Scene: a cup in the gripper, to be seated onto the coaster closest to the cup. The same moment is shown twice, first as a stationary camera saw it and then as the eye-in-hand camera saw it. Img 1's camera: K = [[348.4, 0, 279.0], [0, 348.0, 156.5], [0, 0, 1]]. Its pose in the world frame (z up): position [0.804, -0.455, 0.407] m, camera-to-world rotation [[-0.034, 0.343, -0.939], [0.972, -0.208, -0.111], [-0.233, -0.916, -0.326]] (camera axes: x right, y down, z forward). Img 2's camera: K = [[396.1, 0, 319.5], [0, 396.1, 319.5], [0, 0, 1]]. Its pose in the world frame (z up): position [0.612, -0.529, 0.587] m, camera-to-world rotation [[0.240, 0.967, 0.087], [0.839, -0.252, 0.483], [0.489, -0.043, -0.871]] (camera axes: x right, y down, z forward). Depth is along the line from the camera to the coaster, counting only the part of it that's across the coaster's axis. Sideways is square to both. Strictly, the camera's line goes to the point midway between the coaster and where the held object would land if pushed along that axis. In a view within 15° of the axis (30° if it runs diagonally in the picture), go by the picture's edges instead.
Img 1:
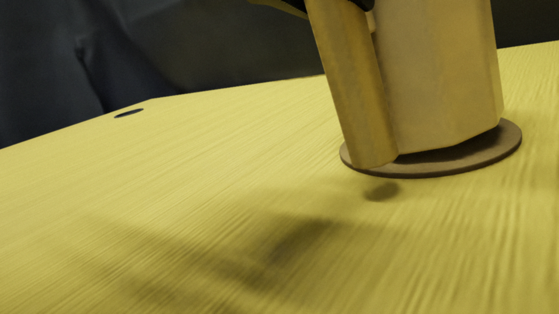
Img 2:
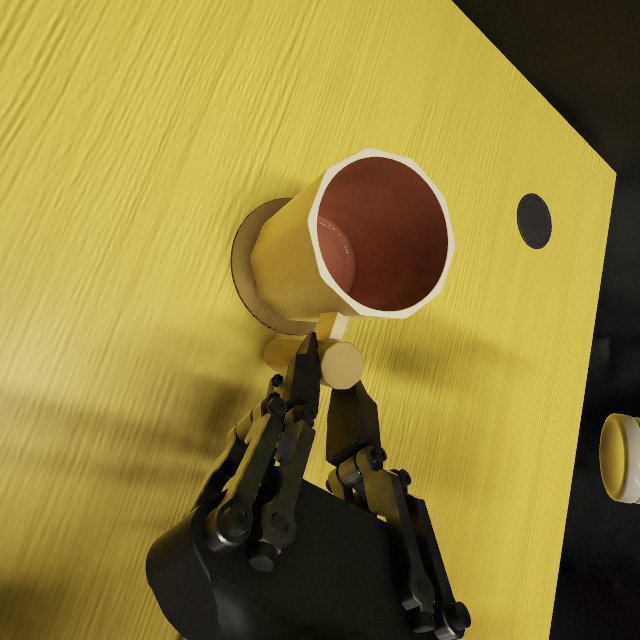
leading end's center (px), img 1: x=424, y=124
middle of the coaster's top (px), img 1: x=421, y=137
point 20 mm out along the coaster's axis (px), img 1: x=418, y=105
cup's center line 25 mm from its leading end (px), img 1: x=415, y=84
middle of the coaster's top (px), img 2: x=299, y=266
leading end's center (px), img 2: x=307, y=265
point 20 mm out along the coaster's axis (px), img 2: x=312, y=261
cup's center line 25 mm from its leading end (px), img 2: x=321, y=260
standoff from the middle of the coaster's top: 8.1 mm
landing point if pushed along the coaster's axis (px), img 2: x=302, y=267
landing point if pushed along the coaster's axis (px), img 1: x=425, y=137
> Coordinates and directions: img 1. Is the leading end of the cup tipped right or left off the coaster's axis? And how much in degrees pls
right, 5.4 deg
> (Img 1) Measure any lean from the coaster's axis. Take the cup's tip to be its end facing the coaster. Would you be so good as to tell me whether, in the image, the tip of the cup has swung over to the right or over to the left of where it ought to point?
It has swung 5.4° over to the right.
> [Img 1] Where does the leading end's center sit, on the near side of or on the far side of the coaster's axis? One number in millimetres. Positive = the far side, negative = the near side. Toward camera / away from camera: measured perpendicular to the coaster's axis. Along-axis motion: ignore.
-0.5
